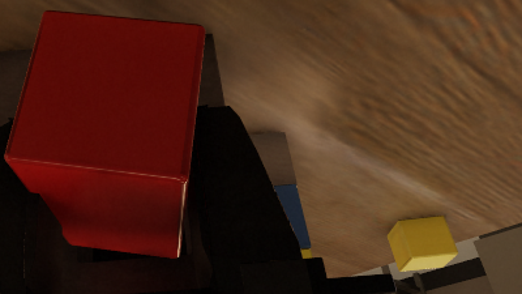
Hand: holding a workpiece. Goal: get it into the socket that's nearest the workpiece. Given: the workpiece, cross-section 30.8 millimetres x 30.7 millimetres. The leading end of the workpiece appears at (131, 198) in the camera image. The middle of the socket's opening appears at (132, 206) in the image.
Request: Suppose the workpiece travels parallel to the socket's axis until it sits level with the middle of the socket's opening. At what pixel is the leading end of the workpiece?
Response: (133, 207)
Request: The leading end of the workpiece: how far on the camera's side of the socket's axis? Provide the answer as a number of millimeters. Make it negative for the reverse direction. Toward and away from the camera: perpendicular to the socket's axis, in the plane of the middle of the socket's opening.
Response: +0.5
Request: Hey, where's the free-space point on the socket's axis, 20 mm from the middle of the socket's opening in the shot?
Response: (125, 173)
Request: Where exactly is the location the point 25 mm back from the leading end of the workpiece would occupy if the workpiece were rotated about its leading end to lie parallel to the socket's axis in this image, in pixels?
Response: (123, 152)
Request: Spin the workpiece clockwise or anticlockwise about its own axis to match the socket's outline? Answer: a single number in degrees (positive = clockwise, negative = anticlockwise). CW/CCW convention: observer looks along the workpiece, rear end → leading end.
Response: -12
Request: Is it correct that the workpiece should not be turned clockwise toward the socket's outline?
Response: Yes
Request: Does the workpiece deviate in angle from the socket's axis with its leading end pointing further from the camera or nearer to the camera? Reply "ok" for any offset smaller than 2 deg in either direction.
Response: Further
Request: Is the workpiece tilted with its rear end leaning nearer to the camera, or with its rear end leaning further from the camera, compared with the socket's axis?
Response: Nearer
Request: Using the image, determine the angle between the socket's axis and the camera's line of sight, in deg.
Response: 26
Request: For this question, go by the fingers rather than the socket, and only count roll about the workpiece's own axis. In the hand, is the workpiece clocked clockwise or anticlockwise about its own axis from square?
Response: Clockwise
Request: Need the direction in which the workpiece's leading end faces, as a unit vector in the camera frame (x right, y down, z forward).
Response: [0.03, 0.39, 0.92]
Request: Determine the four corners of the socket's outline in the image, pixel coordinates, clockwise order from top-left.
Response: (77, 162), (181, 154), (192, 254), (77, 263)
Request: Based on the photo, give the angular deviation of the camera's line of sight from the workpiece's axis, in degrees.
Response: 19
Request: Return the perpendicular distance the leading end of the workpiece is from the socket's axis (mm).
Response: 0.6
